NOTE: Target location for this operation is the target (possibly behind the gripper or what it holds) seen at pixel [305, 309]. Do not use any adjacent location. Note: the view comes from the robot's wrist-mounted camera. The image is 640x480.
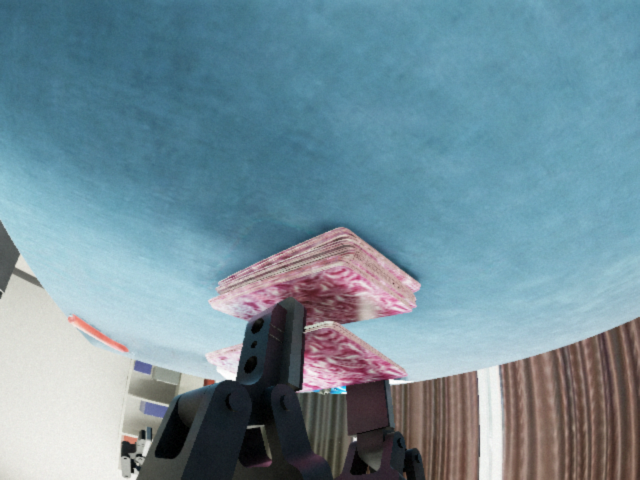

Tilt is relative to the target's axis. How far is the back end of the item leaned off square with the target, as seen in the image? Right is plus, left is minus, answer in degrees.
-5°
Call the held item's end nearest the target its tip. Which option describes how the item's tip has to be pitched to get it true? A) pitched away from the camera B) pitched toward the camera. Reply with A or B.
B
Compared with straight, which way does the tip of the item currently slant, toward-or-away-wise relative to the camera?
Away from the camera
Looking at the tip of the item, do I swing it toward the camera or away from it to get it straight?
Toward
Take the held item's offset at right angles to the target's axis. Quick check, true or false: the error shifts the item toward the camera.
False
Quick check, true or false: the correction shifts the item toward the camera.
True
